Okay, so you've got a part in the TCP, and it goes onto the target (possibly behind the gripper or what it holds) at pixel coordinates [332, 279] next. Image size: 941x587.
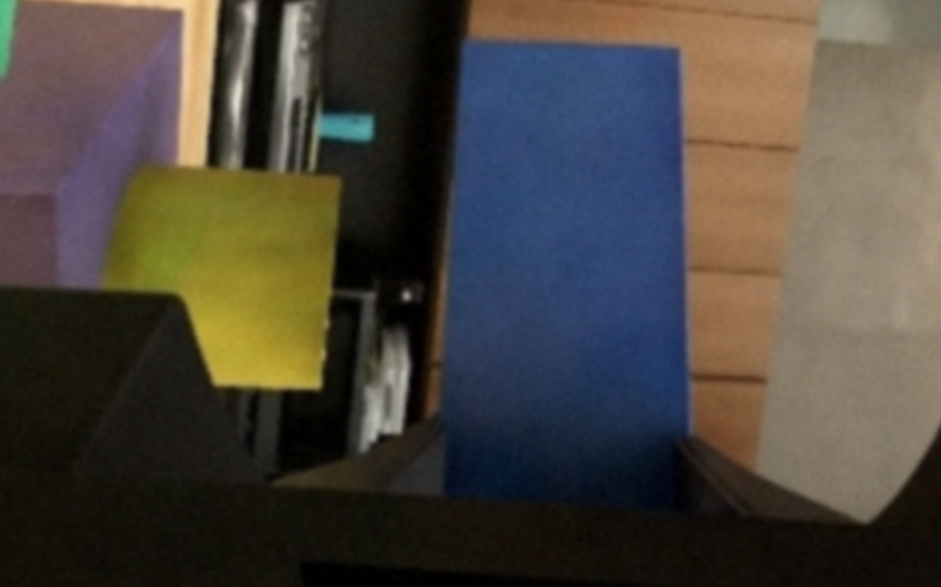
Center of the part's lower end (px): (467, 285)
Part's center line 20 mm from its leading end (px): (573, 290)
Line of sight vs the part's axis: 85°
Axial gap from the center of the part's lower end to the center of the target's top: 25.3 mm
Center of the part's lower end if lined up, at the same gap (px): (464, 286)
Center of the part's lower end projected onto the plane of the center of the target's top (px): (332, 277)

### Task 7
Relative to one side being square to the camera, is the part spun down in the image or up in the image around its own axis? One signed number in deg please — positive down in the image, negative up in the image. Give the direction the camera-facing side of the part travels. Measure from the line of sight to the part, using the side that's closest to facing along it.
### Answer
-2

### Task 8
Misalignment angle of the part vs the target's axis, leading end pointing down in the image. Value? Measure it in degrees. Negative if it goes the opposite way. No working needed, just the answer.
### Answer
0

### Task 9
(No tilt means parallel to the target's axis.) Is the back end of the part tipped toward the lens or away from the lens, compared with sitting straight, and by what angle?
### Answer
Toward the lens, 12°

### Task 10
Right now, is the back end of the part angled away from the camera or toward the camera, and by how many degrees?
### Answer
Toward the camera, 12 degrees
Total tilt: 12°
